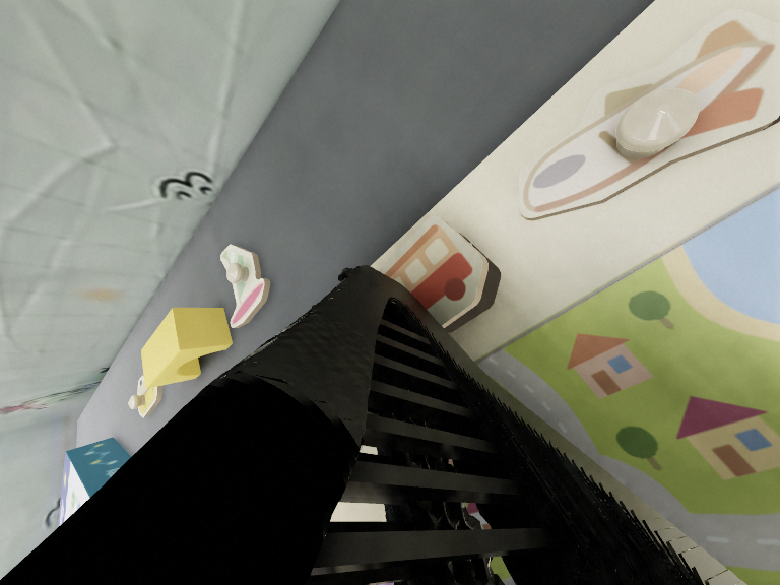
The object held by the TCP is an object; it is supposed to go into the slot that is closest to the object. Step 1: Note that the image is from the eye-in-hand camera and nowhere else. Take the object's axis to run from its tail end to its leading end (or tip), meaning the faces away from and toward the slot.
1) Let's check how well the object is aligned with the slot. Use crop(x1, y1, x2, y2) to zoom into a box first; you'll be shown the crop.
crop(290, 140, 590, 440)
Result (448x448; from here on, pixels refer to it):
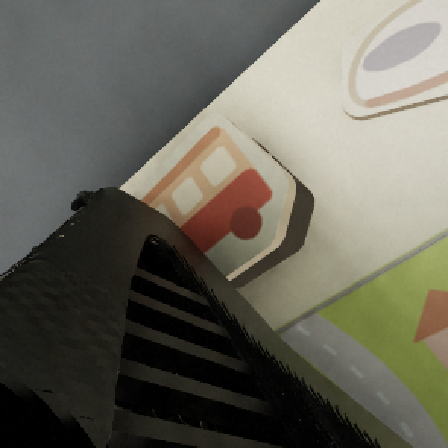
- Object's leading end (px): (158, 255)
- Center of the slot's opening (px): (180, 256)
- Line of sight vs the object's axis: 38°
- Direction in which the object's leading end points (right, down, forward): [0.64, 0.07, 0.76]
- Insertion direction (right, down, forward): [0.51, 0.07, 0.86]
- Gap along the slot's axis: 10.5 mm
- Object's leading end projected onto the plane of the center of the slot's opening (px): (179, 255)
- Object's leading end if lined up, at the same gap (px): (160, 256)
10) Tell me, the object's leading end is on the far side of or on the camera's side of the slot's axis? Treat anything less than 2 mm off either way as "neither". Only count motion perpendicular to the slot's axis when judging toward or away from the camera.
neither
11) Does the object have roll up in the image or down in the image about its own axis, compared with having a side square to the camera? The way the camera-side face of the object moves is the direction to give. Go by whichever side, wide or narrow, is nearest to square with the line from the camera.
Up
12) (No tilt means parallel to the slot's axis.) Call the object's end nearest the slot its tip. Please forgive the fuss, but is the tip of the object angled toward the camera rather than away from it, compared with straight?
Yes
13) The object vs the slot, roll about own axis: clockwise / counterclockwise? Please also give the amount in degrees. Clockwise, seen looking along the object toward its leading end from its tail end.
1° counterclockwise
